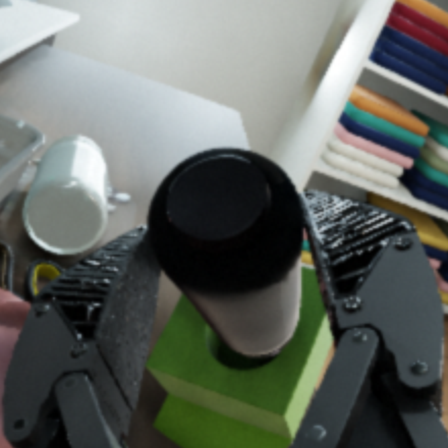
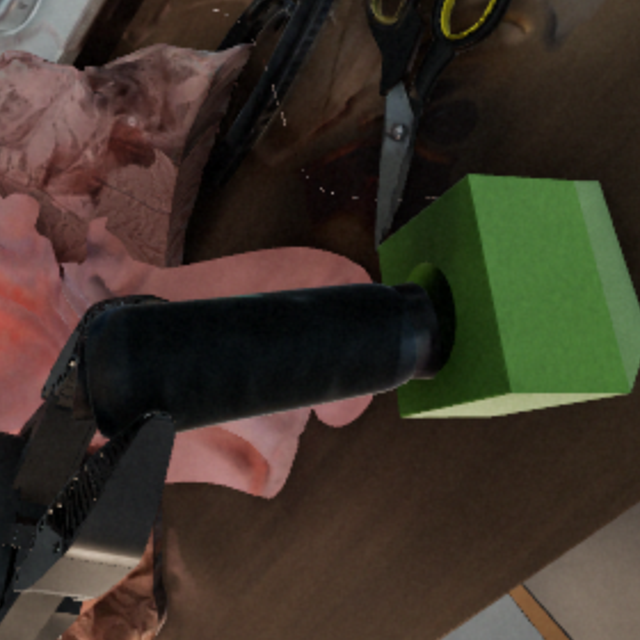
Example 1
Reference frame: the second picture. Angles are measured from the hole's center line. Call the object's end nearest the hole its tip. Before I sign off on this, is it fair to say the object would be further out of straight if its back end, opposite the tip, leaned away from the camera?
Yes
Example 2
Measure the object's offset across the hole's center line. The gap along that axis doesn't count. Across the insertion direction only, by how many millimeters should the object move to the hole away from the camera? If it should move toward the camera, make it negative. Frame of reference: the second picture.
+5 mm
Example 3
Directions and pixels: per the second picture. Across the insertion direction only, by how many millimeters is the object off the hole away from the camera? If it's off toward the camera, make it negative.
-5 mm
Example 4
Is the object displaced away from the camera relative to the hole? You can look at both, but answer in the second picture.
No
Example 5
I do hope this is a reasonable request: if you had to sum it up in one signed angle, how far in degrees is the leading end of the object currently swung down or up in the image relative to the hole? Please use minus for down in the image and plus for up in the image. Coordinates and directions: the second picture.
+8.8°
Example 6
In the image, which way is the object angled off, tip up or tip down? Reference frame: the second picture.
Tip up
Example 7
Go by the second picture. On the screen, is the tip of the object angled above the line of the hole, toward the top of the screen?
Yes
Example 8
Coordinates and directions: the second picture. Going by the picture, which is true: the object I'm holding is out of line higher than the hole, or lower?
lower
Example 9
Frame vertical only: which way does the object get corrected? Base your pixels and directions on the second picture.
Toward the top
